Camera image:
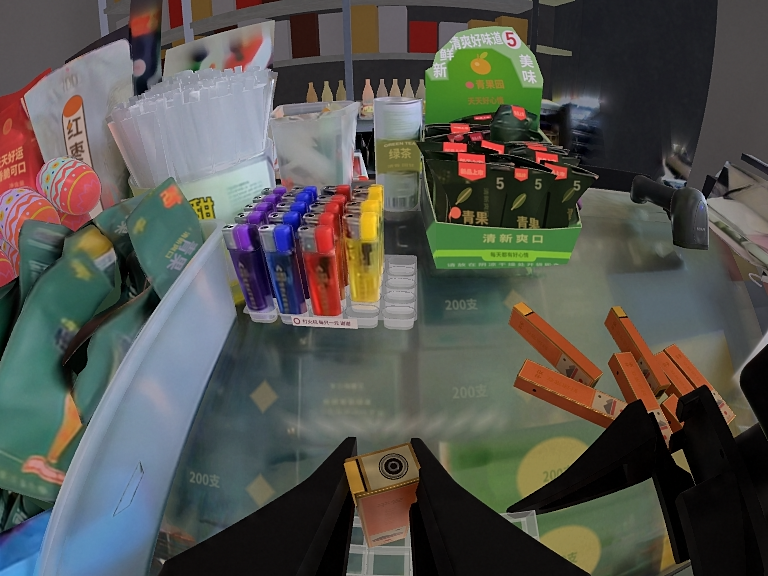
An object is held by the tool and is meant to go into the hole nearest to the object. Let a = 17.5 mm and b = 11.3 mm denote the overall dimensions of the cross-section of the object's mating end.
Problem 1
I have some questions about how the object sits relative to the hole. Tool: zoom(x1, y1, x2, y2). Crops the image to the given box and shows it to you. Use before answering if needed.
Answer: zoom(340, 470, 440, 570)
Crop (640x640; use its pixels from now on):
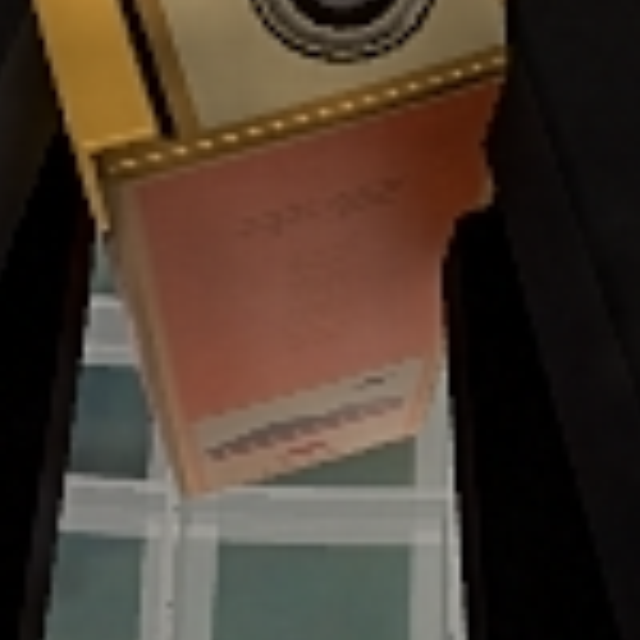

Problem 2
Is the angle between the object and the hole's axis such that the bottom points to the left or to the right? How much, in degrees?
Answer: left, 1°

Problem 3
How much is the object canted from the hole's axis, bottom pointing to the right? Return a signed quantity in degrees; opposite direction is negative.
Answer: -1

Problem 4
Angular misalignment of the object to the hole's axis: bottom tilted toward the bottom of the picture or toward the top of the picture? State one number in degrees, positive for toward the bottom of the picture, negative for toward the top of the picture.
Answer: -1

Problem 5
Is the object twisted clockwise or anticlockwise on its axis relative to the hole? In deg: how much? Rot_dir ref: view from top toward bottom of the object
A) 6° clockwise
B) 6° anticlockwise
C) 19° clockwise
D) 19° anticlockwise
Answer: D

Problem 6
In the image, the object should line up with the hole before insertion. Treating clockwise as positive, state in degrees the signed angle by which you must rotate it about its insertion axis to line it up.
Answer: +19°
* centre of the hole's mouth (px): (317, 402)
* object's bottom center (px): (279, 397)
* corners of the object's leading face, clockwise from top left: (134, 358), (374, 292), (426, 432), (180, 502)
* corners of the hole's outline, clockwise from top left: (189, 315), (449, 318), (450, 487), (182, 484)
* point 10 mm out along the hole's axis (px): (317, 371)

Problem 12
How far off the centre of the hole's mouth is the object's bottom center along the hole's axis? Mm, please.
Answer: Hard to tell from nearly end-on: roughly 0 to 12 mm. A side view would settle it.
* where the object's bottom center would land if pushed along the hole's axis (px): (279, 399)
